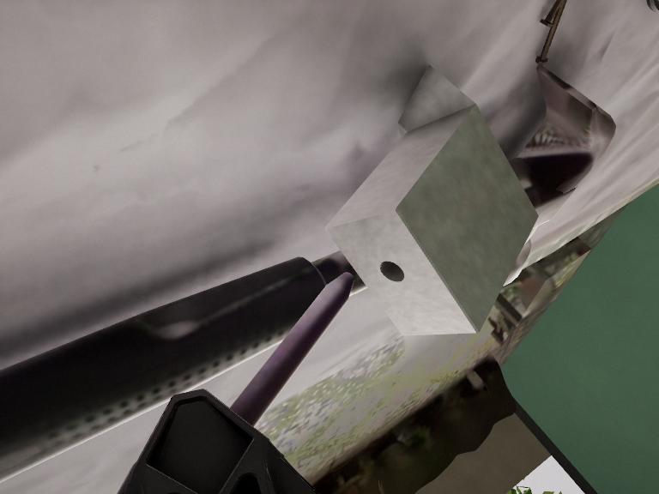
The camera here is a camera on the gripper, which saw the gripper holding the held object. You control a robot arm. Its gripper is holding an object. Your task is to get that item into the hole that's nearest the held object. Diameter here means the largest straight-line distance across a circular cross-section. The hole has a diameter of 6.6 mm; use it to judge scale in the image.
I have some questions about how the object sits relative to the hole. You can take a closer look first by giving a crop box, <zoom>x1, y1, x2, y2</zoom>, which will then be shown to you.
<zoom>250, 160, 470, 380</zoom>
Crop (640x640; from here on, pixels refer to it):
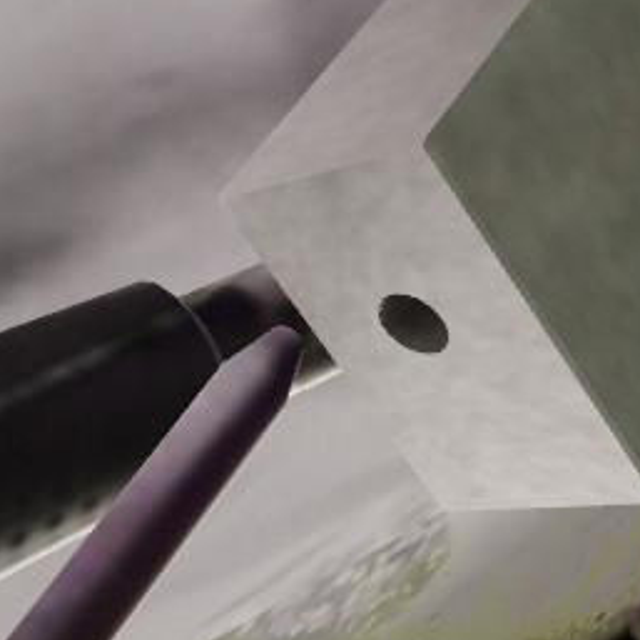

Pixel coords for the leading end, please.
(288, 339)

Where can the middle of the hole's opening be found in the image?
(413, 324)

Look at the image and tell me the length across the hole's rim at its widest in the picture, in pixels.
80 px

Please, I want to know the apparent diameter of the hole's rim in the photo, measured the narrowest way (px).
48 px

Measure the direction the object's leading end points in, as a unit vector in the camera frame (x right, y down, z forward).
[0.52, -0.63, 0.58]

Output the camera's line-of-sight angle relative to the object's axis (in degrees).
55.8°

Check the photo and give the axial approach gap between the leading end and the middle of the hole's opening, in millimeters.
8.7 mm

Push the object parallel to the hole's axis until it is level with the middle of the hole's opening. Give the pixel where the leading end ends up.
(341, 270)

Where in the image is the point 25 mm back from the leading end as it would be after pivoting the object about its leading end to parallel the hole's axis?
(112, 573)

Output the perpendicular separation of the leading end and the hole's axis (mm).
7.4 mm
